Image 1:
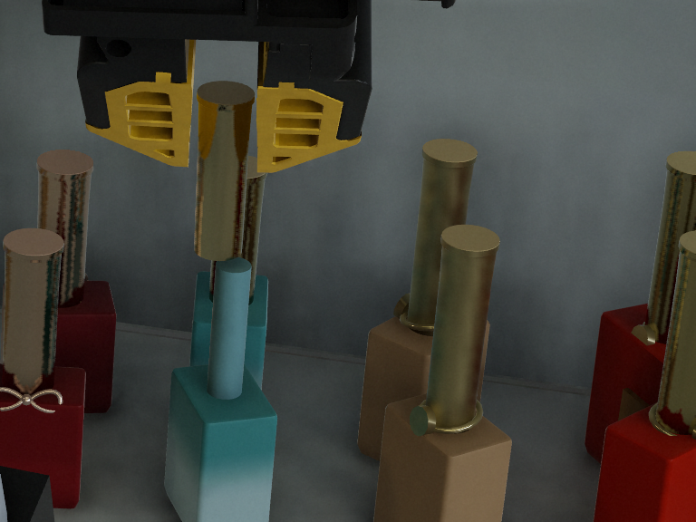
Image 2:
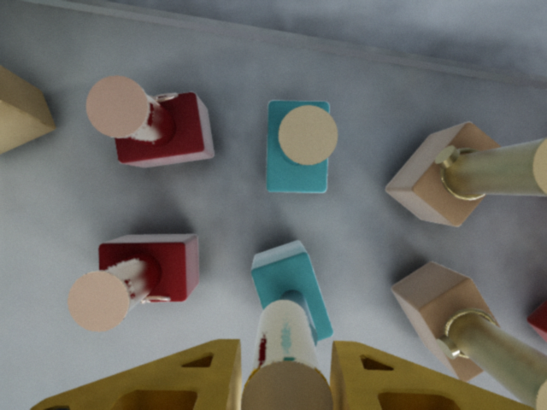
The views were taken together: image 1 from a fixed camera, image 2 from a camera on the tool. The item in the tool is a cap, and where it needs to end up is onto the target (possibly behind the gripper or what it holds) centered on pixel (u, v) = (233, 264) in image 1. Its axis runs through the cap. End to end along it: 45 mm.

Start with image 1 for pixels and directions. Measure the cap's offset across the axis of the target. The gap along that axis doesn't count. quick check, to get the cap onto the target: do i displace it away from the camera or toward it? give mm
toward the camera, 4.2 mm

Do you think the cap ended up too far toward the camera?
No

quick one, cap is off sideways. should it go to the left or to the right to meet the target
to the right
